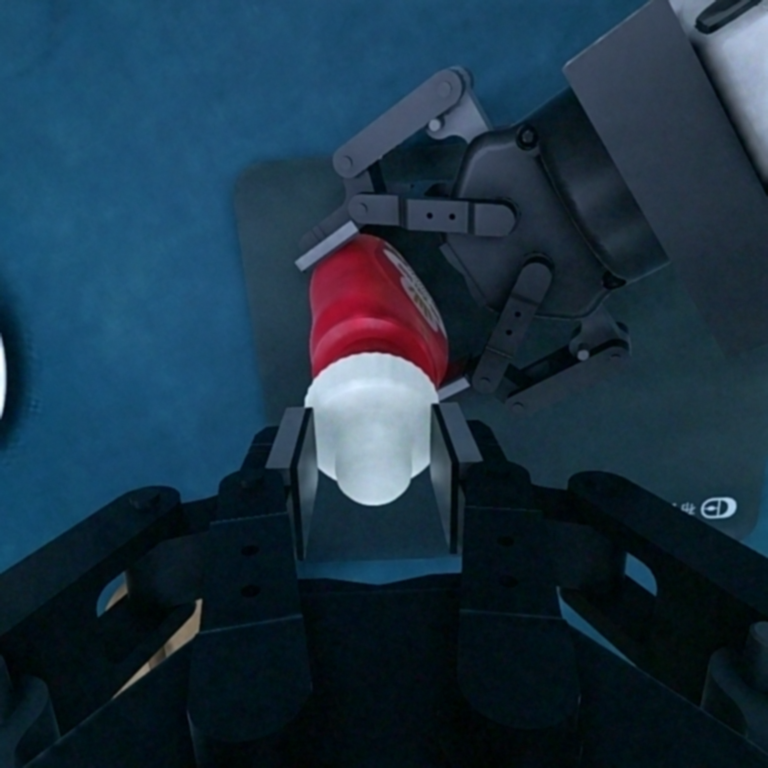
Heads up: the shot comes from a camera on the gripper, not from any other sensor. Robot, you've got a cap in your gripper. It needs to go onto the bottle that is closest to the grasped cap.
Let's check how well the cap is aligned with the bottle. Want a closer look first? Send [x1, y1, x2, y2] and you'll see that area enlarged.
[260, 290, 500, 530]
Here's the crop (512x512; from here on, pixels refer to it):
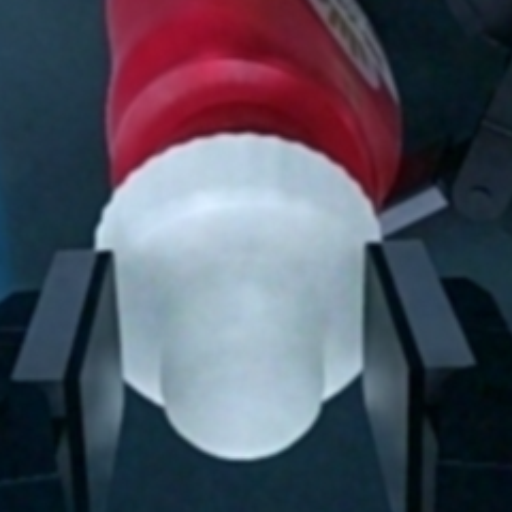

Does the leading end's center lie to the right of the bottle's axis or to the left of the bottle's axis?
right

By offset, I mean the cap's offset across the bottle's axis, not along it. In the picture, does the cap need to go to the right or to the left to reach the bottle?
It needs to go to the left.

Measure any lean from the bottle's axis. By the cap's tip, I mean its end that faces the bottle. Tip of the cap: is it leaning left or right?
Left.

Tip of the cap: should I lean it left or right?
Right.

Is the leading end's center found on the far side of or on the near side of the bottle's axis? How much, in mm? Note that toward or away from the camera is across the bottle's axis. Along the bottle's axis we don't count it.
near side, 2.7 mm

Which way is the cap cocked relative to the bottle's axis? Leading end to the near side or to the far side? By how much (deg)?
near side, 14 deg

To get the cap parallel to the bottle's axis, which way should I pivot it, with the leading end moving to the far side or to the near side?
far side

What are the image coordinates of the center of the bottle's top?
(237, 216)

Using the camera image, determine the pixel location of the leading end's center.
(239, 255)

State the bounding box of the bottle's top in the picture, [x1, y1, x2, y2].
[139, 122, 335, 306]

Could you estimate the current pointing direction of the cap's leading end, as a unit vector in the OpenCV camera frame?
[-0.03, -0.55, 0.83]

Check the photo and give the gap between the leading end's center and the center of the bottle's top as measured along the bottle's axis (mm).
22.2 mm

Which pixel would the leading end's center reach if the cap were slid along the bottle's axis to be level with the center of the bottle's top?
(245, 200)
